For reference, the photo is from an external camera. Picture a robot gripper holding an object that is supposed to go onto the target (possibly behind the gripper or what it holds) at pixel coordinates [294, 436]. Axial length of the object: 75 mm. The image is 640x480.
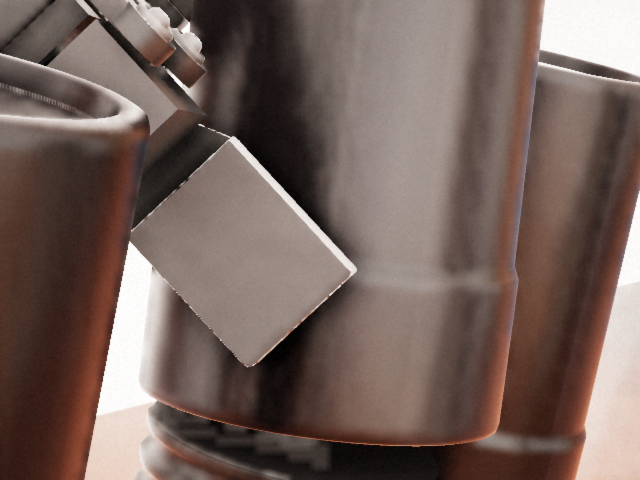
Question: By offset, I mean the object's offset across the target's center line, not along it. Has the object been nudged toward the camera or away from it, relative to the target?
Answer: Away from it

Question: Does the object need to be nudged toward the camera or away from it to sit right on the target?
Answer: Toward it

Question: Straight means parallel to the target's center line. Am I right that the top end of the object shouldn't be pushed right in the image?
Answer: No

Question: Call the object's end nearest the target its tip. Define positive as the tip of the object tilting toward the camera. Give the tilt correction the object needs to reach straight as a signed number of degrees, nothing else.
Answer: -5

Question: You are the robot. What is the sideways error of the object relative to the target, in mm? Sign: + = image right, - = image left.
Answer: +2 mm
